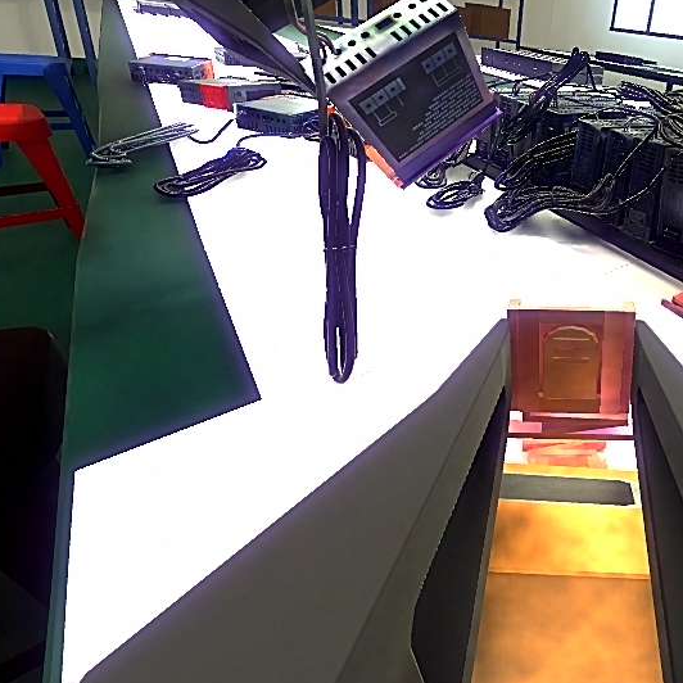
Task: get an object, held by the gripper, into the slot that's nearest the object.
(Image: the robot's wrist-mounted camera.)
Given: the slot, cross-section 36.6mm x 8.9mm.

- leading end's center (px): (568, 433)
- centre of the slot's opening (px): (561, 488)
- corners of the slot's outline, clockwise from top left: (490, 472), (629, 480), (635, 506), (484, 497)
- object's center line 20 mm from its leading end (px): (570, 365)
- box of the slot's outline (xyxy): [484, 472, 635, 506]
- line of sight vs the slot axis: 54°
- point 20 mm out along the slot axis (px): (569, 412)
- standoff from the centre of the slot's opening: 14.6 mm
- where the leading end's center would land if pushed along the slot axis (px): (562, 489)
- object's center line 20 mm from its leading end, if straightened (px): (577, 355)

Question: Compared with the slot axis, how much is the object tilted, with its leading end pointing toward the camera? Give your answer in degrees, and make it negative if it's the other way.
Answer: -14

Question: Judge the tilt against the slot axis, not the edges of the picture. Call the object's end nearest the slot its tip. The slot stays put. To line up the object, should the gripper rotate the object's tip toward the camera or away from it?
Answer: Rotate the tip 14° toward the camera.

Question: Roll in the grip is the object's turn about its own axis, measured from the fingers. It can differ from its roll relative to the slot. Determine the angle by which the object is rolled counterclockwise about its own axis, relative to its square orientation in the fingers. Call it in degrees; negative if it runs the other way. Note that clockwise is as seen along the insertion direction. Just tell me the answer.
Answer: -1

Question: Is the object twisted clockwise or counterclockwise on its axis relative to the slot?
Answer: clockwise
